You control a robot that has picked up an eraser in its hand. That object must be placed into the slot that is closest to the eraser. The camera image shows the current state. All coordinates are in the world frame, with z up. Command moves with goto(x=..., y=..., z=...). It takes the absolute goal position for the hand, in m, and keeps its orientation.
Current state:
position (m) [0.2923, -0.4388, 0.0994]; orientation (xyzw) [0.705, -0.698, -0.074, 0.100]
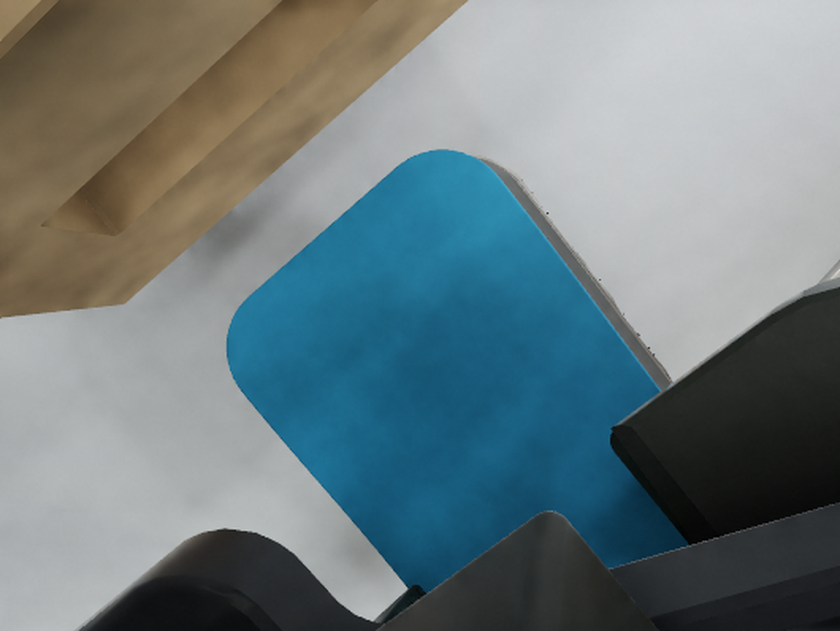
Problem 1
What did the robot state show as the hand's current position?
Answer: [0.2923, -0.4388, 0.0994]
